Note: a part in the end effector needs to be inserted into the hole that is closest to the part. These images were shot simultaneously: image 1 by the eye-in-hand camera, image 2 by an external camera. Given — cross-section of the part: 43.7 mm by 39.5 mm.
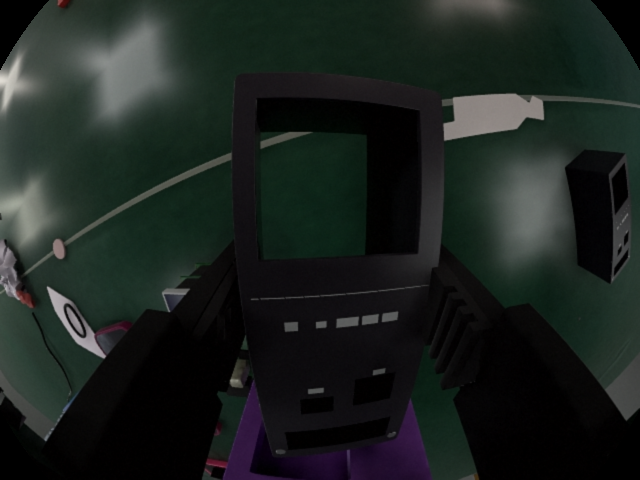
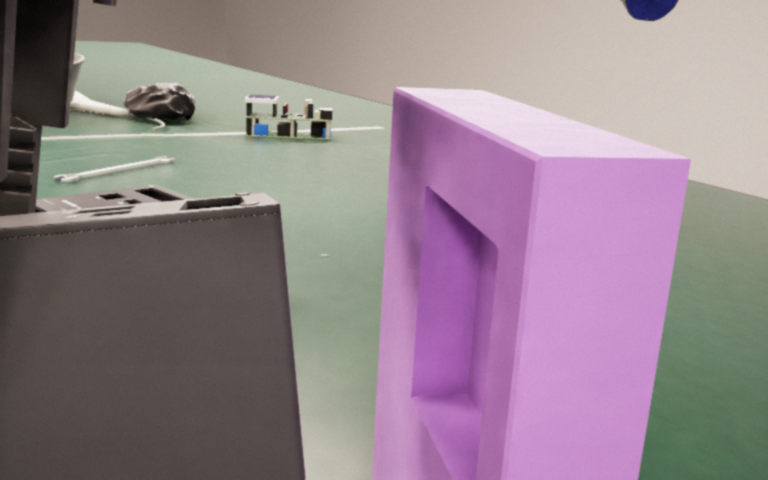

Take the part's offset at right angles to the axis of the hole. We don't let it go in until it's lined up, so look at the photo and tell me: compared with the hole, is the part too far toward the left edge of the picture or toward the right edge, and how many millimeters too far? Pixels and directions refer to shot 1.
Toward the right edge, 9.2 mm

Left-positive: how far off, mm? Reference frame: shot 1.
-9.2 mm

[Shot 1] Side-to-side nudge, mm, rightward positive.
-9.2 mm

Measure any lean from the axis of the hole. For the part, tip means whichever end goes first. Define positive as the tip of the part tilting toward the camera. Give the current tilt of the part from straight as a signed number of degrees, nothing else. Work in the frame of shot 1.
5

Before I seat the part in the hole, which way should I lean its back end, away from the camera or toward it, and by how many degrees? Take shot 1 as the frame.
Toward the camera, by 5 degrees.

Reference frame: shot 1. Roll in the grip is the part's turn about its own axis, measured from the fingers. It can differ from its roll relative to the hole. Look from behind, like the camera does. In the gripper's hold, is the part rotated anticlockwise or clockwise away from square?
It's rotated anticlockwise by 10 degrees.

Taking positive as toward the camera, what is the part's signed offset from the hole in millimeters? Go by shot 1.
+0.8 mm

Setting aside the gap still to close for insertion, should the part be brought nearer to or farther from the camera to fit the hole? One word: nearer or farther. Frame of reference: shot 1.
farther

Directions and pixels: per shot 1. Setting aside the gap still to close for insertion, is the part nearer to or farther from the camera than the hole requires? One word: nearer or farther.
nearer

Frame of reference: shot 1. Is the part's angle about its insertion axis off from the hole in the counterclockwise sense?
Yes.
